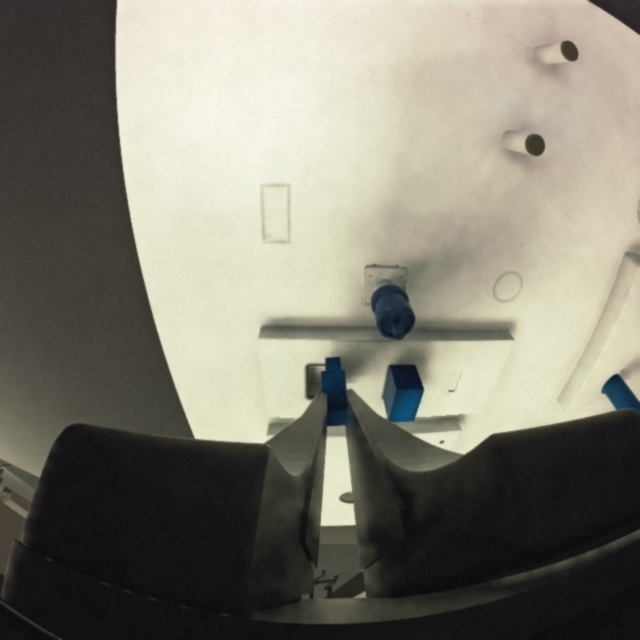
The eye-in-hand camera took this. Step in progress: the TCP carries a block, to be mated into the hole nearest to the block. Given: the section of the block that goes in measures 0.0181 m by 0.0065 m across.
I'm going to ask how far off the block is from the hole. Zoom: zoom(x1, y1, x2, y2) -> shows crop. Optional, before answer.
zoom(240, 310, 380, 450)
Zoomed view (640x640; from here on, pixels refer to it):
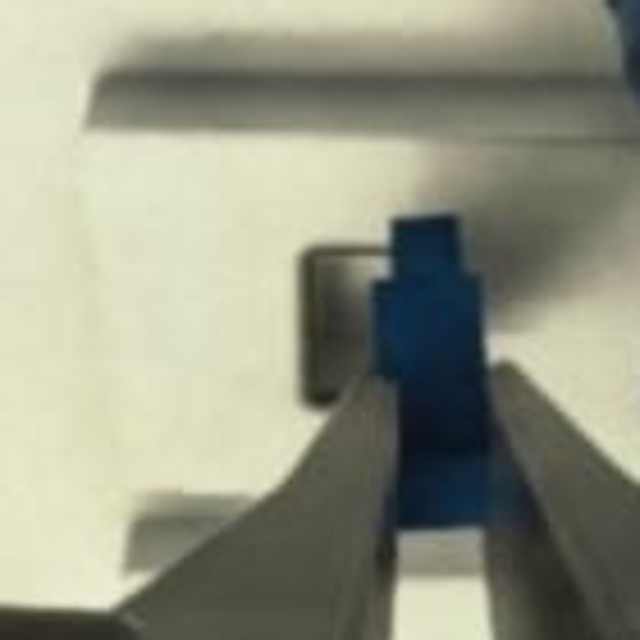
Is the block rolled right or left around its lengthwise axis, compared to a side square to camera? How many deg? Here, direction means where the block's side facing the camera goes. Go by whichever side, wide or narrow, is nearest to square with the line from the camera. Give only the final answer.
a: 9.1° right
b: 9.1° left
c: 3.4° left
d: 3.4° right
c
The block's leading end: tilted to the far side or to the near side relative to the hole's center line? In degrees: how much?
far side, 0.6°
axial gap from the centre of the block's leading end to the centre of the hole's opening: 0.3 mm
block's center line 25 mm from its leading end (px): x=440, y=486
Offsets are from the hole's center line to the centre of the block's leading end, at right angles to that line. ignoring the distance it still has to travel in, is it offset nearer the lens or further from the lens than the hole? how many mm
nearer the lens, 6.3 mm
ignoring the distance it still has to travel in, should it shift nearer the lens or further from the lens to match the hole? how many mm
further from the lens, 6.3 mm
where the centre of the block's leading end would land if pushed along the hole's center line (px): x=432, y=284
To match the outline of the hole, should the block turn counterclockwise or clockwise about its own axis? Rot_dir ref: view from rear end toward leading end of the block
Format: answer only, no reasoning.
clockwise
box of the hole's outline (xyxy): [314, 256, 405, 403]
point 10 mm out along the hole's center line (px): x=358, y=408
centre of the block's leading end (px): x=432, y=286
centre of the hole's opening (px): x=358, y=333
